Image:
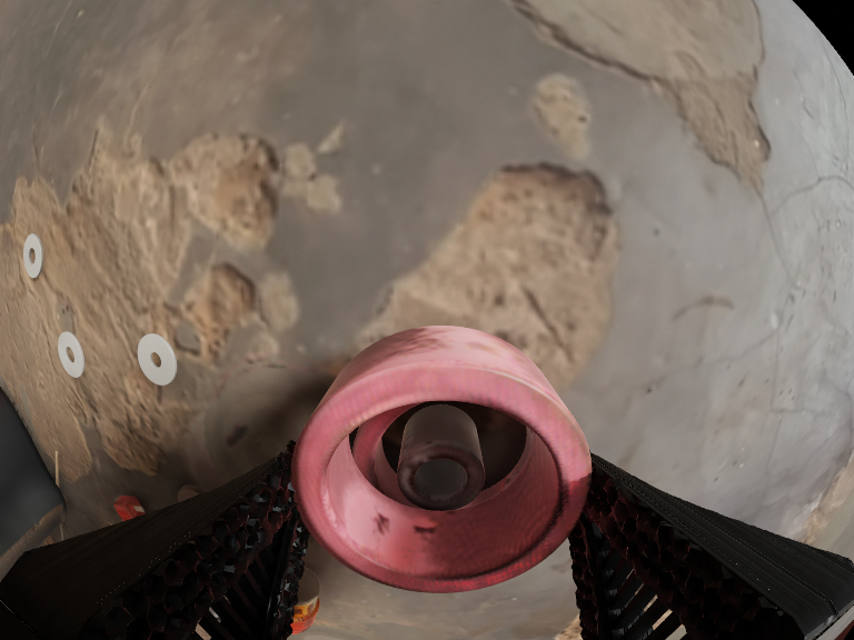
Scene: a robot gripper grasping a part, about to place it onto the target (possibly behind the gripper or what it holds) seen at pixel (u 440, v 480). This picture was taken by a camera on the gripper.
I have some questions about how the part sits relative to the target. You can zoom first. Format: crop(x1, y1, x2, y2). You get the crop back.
crop(290, 140, 690, 540)
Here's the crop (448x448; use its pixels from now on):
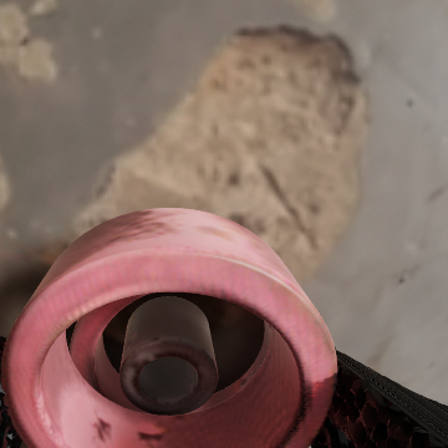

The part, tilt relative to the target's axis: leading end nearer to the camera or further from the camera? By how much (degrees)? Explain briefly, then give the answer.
If it were straight, the part would be seen about 31° from end-on
It's seen about 32° from end-on
Its back end leans 32 - 31 = 1° further from the camera, so its leading end points nearer to the camera
Final answer: Nearer, 1°

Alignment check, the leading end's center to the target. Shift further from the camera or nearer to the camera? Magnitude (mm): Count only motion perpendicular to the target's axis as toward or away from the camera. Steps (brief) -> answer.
Leading end at (168, 338), target at (168, 381)
Gap along the axis ≈ 2.6 mm
Pushed straight on, it lands at (168, 332)
Its miss has a component of 48.9 px nearer to the camera
Scale that way ≈ 2.97 px/mm
Offset = 48.9 / 2.97 = 16.5 mm
Final answer: Further, 16.5 mm

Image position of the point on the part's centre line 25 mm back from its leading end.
(169, 399)

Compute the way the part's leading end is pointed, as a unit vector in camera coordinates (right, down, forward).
[0.03, -0.23, 0.97]

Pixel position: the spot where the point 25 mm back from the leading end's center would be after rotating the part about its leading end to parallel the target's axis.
(169, 399)
